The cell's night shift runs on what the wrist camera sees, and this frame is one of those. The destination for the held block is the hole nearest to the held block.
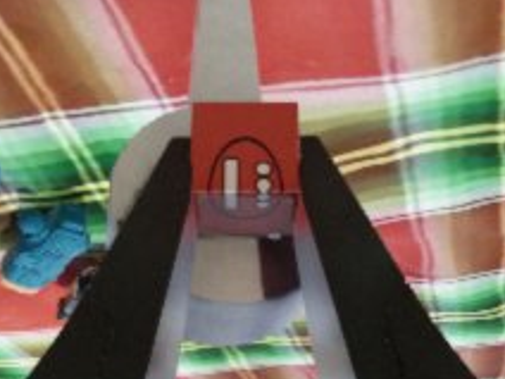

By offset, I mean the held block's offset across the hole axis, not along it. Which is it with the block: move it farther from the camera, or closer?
Move it farther from the camera, 2 mm.
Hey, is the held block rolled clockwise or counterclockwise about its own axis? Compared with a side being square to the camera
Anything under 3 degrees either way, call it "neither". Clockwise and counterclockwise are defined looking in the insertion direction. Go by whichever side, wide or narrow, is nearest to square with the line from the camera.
neither
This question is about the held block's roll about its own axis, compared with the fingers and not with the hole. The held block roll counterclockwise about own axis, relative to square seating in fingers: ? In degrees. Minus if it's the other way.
-1
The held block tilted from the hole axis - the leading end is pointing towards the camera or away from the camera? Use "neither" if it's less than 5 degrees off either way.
away
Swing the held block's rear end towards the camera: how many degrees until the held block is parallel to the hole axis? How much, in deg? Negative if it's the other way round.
-10
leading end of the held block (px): [244, 192]
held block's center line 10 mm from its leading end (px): [244, 166]
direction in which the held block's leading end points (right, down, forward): [0.01, 0.55, 0.84]
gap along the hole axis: 5 mm
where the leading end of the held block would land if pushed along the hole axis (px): [239, 206]
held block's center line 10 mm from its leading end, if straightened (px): [254, 159]
